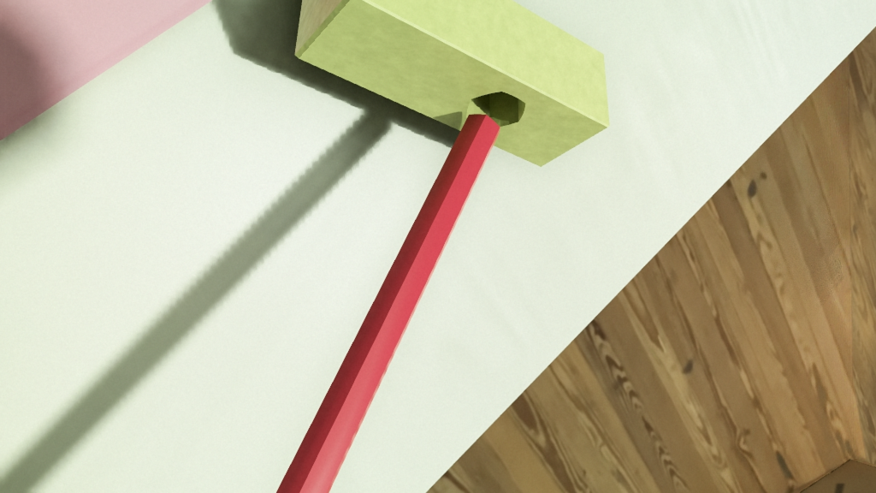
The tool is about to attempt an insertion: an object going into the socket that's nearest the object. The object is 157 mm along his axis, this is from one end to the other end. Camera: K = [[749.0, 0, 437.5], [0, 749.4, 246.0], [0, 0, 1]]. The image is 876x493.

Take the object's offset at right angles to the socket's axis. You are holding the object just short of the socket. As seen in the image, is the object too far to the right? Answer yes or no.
No

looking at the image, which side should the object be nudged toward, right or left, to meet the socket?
right

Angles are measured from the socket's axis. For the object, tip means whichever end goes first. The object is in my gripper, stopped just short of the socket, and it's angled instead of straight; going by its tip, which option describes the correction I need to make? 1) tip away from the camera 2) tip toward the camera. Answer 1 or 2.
2

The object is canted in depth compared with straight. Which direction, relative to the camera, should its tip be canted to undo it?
Toward the camera

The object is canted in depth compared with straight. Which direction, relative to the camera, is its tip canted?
Away from the camera

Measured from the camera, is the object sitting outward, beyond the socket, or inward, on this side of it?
Outward

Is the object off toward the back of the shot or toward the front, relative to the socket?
Toward the back

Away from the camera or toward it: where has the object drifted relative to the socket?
Away from it

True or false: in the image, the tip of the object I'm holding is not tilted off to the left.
True

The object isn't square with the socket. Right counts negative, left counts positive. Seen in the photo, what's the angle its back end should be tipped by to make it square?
-20°

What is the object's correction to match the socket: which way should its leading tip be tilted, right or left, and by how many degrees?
Left, 20 degrees
